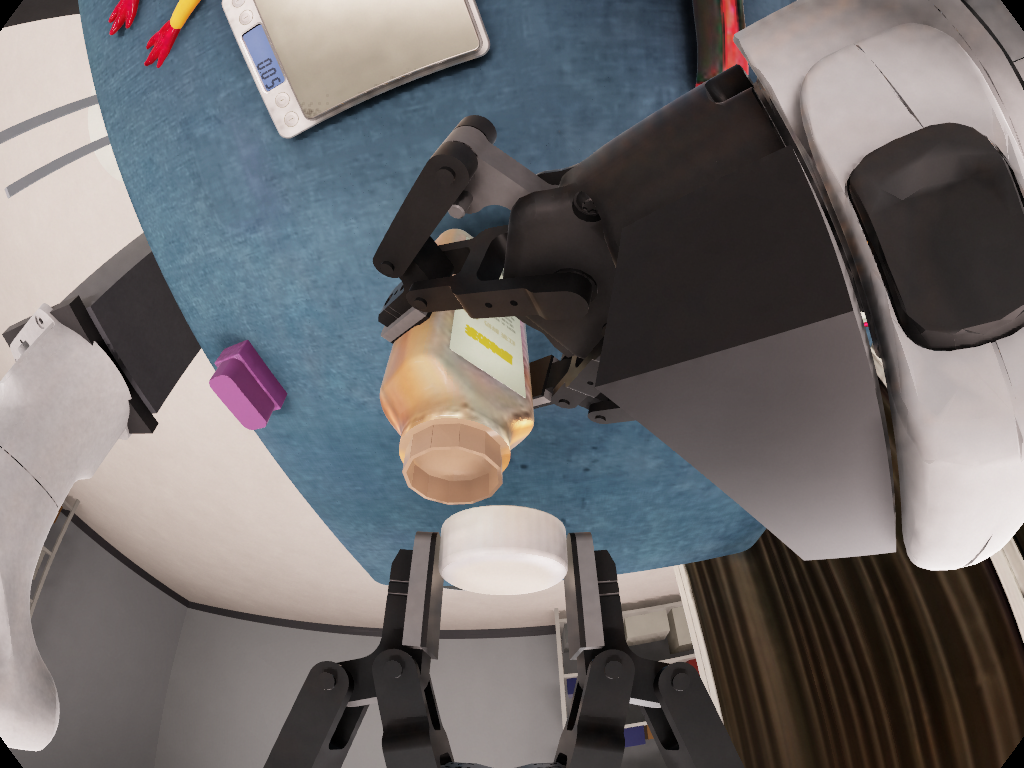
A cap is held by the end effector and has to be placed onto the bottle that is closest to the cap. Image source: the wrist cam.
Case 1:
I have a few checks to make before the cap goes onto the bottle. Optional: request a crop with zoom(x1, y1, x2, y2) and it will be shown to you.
zoom(350, 310, 680, 640)
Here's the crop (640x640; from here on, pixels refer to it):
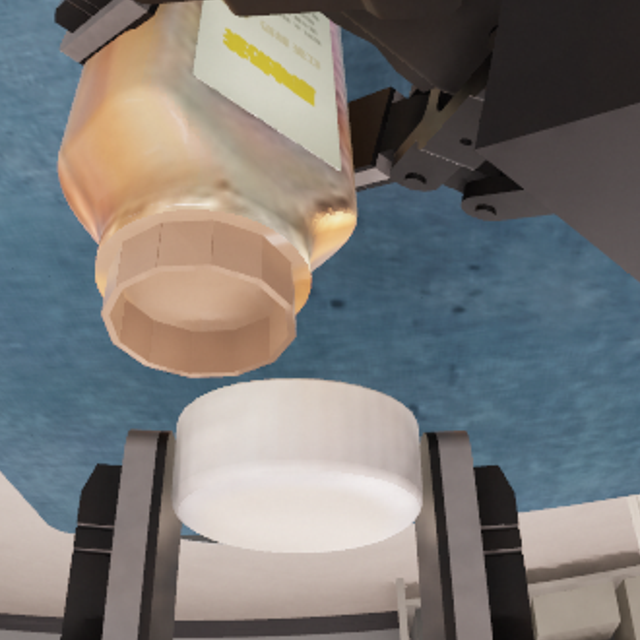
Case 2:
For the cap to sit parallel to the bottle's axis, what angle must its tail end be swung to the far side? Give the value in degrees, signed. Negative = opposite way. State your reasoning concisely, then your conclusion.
Leading end at [296, 433]
10 mm back along its center line: [297, 487]
If it were straight, that would be at [297, 486]
The difference has a component of 1.1 px to the far side
At about 2.48 px/mm, that's 1.1 / 2.48 = 0.4 mm
Its tail end leans asin(0.4 / 10) = 2° that way, so its leading end points to the near side
=> -2
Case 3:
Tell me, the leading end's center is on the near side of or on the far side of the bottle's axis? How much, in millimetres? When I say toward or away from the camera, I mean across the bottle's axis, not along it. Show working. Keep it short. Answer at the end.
Leading end at [296, 433], bottle at [198, 327]
Gap along the axis ≈ 20.1 mm
Pushed straight on, it lands at [295, 337]
Its miss has a component of 6.7 px to the far side
Scale that way ≈ 3.12 px/mm
Offset = 6.7 / 3.12 = 2.1 mm
=> 2.1 mm to the far side
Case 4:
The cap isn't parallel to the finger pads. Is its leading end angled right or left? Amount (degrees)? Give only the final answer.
0°
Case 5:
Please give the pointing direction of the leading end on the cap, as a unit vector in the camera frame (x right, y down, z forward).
[-0.01, -0.70, 0.71]
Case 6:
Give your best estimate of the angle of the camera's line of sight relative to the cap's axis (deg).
65
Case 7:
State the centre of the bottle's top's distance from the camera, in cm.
15.2 cm
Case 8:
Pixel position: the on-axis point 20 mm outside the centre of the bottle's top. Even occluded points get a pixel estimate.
[191, 424]
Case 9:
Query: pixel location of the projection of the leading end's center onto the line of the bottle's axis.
[191, 424]
